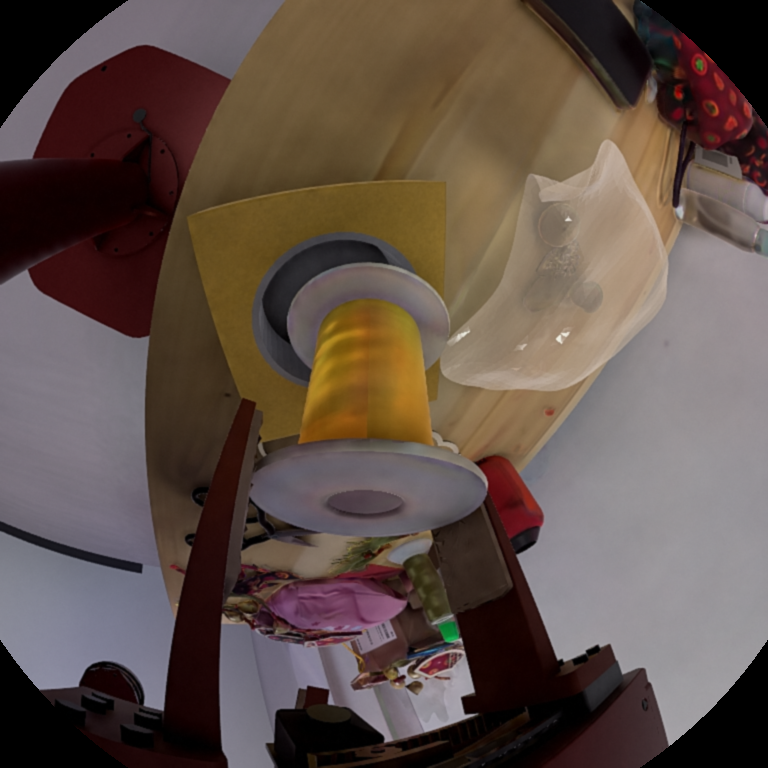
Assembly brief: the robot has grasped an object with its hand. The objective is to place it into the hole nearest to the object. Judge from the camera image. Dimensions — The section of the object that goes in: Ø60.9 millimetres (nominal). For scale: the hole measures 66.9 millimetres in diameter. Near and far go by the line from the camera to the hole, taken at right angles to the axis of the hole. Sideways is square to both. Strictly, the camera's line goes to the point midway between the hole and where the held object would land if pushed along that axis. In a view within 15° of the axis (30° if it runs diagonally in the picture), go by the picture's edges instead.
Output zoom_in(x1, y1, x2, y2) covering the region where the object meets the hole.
zoom_in(160, 150, 610, 600)
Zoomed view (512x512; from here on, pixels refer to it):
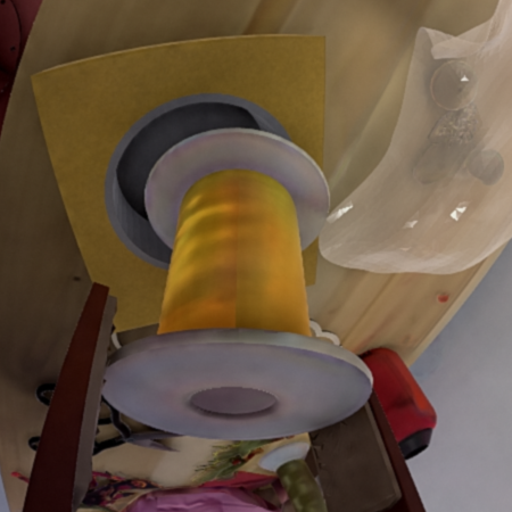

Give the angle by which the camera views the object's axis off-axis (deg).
41°

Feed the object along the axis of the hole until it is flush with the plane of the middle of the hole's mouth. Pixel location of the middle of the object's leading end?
(225, 189)

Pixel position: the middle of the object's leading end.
(236, 207)

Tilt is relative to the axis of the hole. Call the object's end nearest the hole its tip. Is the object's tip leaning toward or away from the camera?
It's leaning toward the camera.

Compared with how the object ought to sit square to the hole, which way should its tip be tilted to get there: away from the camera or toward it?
Away from the camera

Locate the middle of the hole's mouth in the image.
(206, 192)

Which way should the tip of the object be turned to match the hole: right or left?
Left

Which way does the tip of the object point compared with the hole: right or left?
Right

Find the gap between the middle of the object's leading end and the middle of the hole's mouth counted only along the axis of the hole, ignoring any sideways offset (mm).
15 mm

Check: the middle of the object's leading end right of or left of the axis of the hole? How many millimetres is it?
Right, 7 mm

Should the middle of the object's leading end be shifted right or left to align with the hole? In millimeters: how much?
Left, 7 mm
